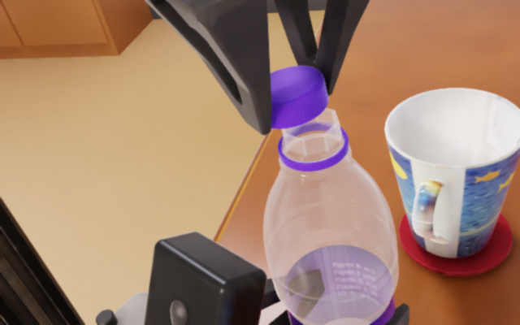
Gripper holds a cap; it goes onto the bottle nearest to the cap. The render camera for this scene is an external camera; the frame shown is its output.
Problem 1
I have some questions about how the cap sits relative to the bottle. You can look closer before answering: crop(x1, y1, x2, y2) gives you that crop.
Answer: crop(220, 20, 390, 190)
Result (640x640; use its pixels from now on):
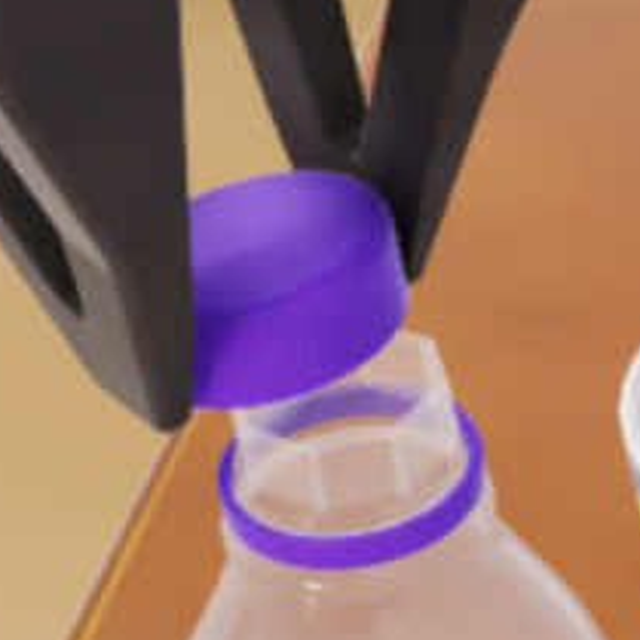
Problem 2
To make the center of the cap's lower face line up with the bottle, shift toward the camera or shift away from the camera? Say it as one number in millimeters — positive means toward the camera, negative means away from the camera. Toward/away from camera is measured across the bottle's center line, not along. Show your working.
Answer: Bottom at x=273, y=329, bottle at x=336, y=384
Gap along the axis ≈ 5.2 mm
Pushed straight on, it lands at x=280, y=369
Its miss has a component of 24.9 px away from the camera
Scale that way ≈ 5.29 px/mm
Offset = 24.9 / 5.29 = 4.7 mm
Answer: +4.7
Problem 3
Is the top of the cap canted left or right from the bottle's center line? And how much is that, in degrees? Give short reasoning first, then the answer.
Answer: Bottom at x=273, y=329
10 mm back along its center line: x=248, y=249
If it were straight, that would be at x=258, y=249
The difference has a component of 9.2 px left
At about 9.67 px/mm, that's 9.2 / 9.67 = 1.0 mm
Its top leans asin(1.0 / 10) = 6° that way, so its bottom points right
Answer: Left, 6°
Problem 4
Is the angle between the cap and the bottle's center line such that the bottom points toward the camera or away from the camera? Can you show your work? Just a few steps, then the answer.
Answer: If it were straight, the cap would be seen about 57° from end-on
It's seen about 60° from end-on
Its top leans 60 - 57 = 3° away from the camera, so its bottom points toward the camera
Answer: Toward
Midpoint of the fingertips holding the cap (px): x=261, y=335
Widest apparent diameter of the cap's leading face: 278 px
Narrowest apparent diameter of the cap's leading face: 138 px
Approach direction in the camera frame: [0.19, 0.77, 0.61]
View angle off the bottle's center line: 55°
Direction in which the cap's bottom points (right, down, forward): [0.29, 0.78, 0.56]
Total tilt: 6°
